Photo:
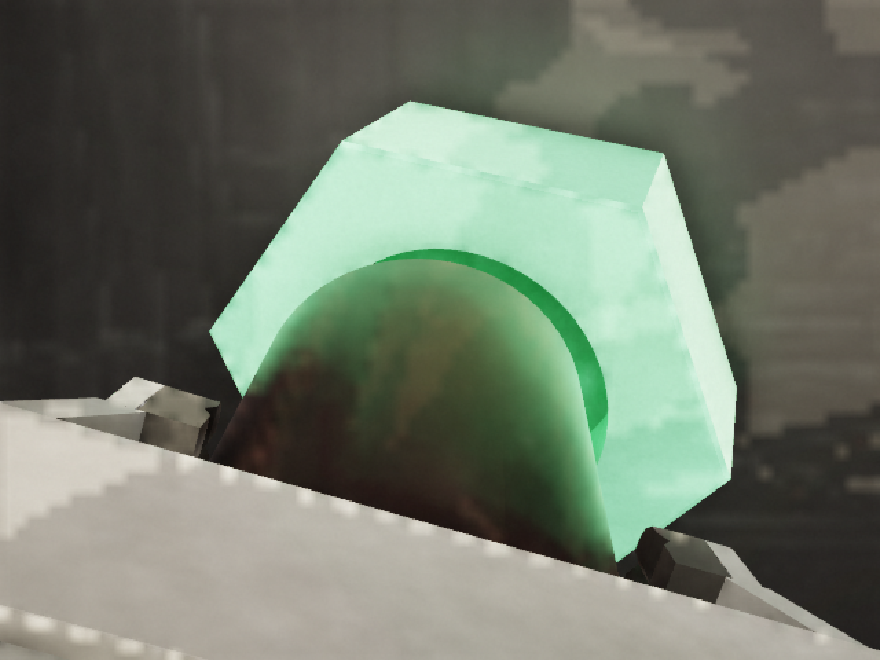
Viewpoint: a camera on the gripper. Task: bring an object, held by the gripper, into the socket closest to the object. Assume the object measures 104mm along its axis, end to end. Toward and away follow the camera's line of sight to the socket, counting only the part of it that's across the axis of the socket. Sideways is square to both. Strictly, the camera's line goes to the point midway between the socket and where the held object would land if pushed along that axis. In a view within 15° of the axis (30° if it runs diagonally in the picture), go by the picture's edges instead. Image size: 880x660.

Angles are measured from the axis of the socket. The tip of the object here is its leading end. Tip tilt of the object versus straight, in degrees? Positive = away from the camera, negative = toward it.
+9°

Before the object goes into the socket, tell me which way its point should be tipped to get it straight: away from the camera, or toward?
Toward

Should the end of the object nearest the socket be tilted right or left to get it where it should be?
right

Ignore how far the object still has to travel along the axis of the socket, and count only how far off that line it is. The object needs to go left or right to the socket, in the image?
Right

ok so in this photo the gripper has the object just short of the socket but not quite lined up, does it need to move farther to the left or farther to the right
farther to the right

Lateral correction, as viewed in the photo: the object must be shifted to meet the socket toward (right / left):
Right

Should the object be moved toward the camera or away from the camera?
away from the camera

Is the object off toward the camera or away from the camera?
toward the camera

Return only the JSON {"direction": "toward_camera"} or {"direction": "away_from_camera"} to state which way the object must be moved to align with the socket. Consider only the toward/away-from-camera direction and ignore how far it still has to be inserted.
{"direction": "away_from_camera"}
